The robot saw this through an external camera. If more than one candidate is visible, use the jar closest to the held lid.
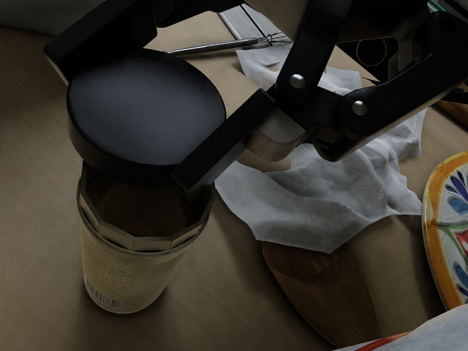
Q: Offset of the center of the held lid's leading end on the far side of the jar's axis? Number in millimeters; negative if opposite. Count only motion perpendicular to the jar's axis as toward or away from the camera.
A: 18
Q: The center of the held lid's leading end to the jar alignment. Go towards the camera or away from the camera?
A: towards
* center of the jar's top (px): [152, 179]
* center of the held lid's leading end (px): [147, 124]
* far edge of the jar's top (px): [163, 128]
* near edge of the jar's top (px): [138, 241]
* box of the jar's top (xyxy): [80, 127, 215, 241]
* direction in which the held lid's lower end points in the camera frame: [-0.32, 0.51, 0.80]
